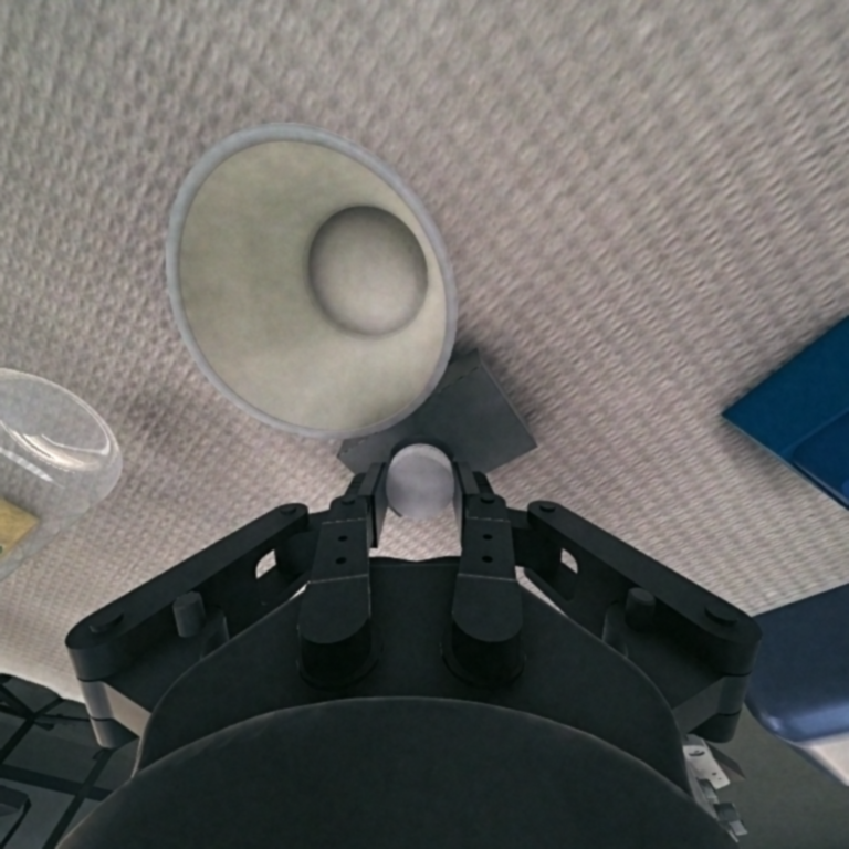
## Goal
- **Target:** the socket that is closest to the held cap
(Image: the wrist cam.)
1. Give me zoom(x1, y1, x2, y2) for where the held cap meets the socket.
zoom(360, 370, 500, 510)
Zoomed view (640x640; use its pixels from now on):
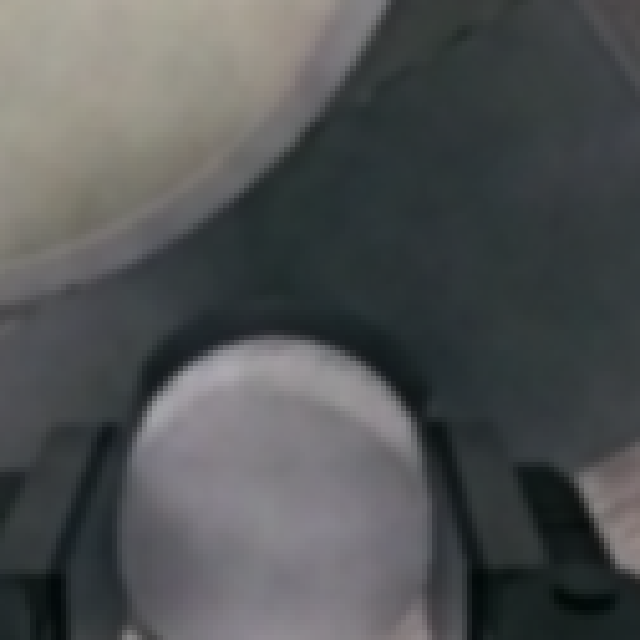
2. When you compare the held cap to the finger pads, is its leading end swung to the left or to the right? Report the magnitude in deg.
0°
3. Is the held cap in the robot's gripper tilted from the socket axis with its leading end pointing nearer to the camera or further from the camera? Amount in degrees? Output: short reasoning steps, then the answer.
Leading end at (276, 479)
10 mm back along its center line: (275, 514)
If it were straight, that would be at (271, 541)
The difference has a component of 23.7 px nearer to the camera
At about 7.45 px/mm, that's 23.7 / 7.45 = 3.2 mm
Its rear end leans asin(3.2 / 10) = 19° that way, so its leading end points further from the camera
So: 19° further
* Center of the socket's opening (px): (282, 426)
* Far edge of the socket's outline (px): (272, 543)
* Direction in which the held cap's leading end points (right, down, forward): [0.01, -0.21, 0.98]
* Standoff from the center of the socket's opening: 8.8 mm
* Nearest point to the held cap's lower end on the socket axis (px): (278, 476)
